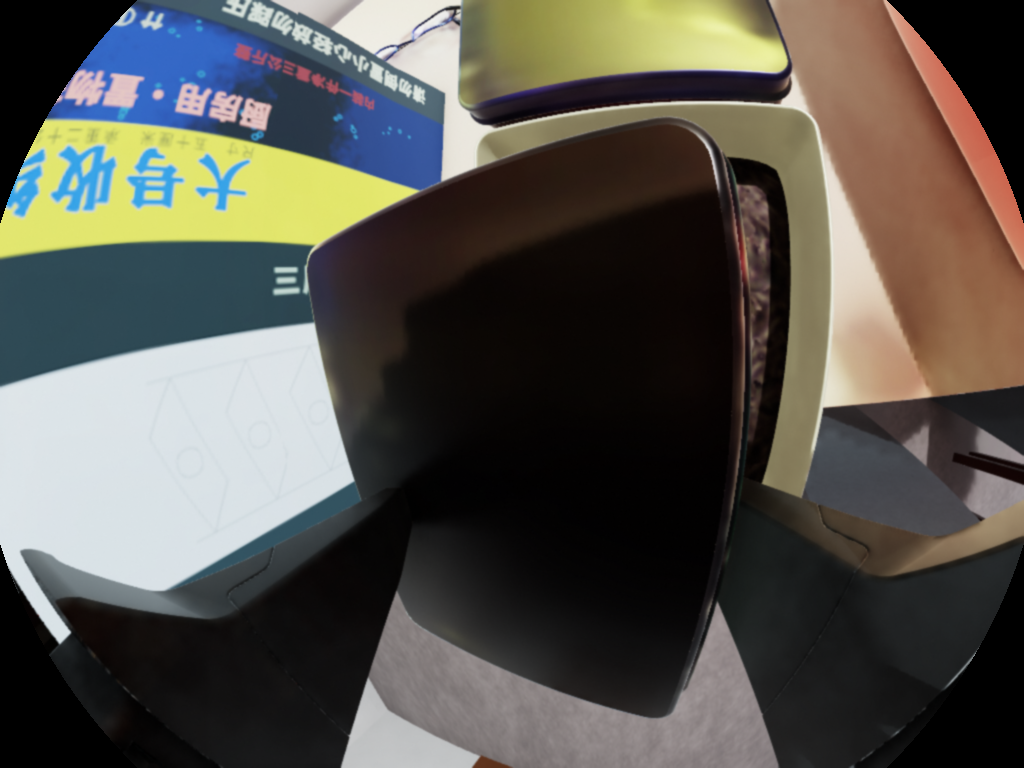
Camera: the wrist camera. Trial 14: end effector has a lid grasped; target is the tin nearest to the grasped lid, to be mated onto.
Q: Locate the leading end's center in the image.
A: (507, 491)
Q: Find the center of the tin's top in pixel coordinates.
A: (643, 353)
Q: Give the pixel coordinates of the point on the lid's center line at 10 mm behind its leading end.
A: (480, 515)
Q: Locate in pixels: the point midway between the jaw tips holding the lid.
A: (541, 501)
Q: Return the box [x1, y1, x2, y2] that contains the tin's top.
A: [472, 106, 815, 588]
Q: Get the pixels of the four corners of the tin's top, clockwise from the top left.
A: (472, 133), (815, 106), (768, 588), (485, 530)
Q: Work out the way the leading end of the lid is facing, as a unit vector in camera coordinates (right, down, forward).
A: [0.53, -0.28, 0.80]
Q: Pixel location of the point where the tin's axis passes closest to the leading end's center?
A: (625, 370)
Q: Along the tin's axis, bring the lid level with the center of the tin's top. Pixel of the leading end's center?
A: (547, 453)
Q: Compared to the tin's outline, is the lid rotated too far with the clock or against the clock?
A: against
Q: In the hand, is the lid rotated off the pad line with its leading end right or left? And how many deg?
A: right, 29 degrees
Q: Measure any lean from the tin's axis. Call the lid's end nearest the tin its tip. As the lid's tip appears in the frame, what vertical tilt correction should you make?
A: Tip tilted down
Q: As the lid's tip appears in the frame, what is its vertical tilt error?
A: Tip tilted up
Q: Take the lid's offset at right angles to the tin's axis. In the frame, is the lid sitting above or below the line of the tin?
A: Below
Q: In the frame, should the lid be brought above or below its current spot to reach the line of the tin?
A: Above
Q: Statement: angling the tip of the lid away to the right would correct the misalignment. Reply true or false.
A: false
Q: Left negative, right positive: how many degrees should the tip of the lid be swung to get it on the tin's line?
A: -4°
